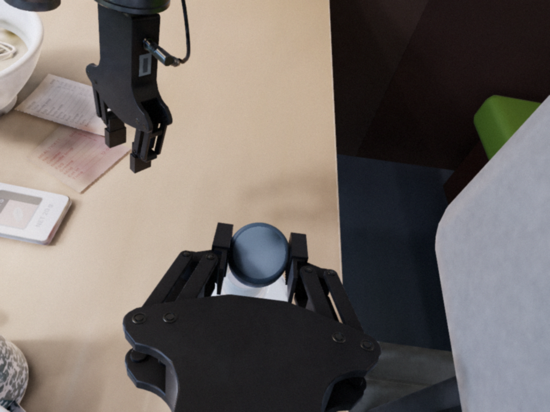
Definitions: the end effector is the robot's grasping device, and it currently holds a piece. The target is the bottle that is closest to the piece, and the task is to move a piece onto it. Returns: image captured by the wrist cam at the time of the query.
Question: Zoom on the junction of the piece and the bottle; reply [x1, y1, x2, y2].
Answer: [190, 190, 350, 350]
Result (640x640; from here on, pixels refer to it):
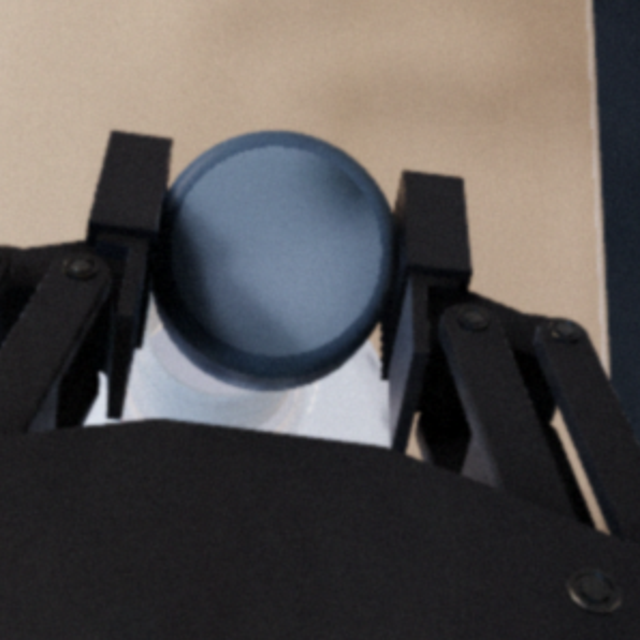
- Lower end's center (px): (269, 271)
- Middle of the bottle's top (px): (224, 323)
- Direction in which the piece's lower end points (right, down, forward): [-0.09, 0.28, 0.96]
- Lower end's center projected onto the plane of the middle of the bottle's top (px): (244, 367)
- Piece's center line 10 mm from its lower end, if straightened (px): (278, 235)
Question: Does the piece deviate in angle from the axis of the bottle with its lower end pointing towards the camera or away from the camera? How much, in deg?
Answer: 19 degrees away
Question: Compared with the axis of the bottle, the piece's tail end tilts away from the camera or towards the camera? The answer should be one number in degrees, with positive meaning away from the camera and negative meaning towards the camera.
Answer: -19
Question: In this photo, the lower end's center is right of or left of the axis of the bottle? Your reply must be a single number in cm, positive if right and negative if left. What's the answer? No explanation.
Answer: +0.44
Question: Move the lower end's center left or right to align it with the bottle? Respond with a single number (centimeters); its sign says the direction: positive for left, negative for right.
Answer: +0.44
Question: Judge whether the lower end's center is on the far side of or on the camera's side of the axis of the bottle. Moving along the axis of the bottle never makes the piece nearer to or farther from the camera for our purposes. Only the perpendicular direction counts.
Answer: Camera's side
